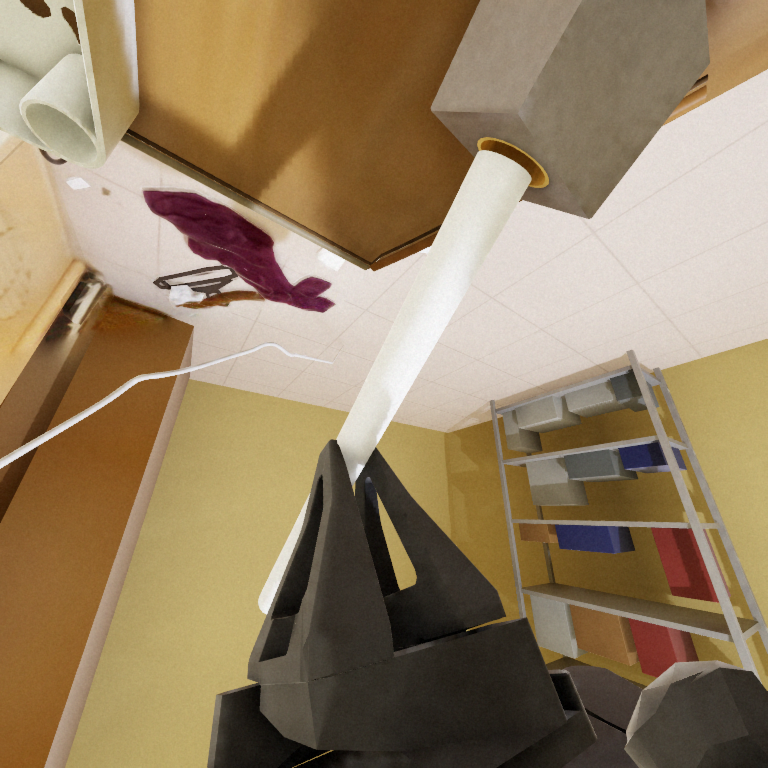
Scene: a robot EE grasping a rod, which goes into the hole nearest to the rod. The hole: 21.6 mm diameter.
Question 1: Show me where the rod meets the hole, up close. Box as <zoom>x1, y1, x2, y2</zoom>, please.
<zoom>260, 60, 550, 350</zoom>
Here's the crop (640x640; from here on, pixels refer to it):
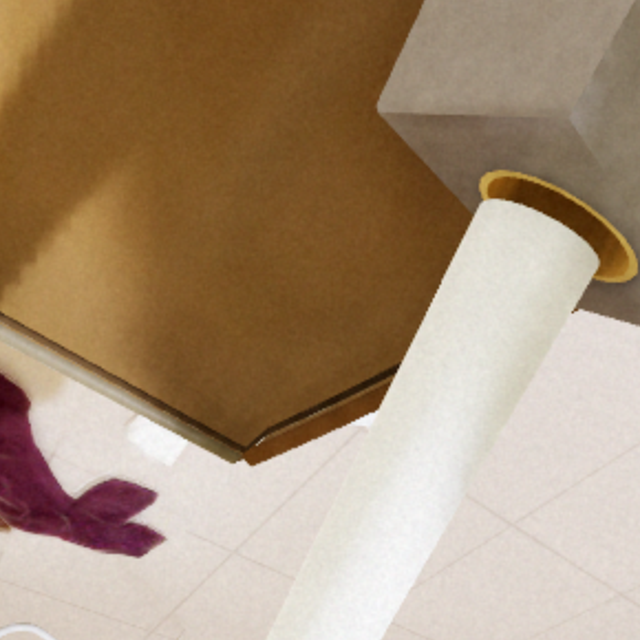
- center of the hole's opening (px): x=556, y=230
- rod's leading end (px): x=538, y=237
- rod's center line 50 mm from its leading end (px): x=354, y=579
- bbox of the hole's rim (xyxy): [486, 176, 629, 277]
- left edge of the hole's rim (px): x=487, y=186
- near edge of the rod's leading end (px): x=549, y=217
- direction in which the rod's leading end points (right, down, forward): [0.42, -0.79, -0.44]
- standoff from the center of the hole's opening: 2.7 mm
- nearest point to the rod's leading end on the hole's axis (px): x=543, y=251
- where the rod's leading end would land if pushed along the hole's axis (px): x=551, y=214
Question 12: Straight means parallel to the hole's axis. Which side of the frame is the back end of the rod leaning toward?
Right
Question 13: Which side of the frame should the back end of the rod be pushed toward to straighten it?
Left
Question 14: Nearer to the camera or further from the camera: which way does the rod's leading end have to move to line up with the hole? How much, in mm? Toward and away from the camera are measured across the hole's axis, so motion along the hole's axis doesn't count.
further, 3.8 mm
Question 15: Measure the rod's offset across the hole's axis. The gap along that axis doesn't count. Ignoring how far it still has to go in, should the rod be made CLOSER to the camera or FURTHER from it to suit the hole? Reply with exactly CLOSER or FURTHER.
FURTHER
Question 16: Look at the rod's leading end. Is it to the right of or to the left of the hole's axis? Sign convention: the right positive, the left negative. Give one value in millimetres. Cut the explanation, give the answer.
-1.6
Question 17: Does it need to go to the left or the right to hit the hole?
right
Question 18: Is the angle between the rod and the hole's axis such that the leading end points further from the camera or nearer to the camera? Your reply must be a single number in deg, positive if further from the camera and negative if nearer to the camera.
-1
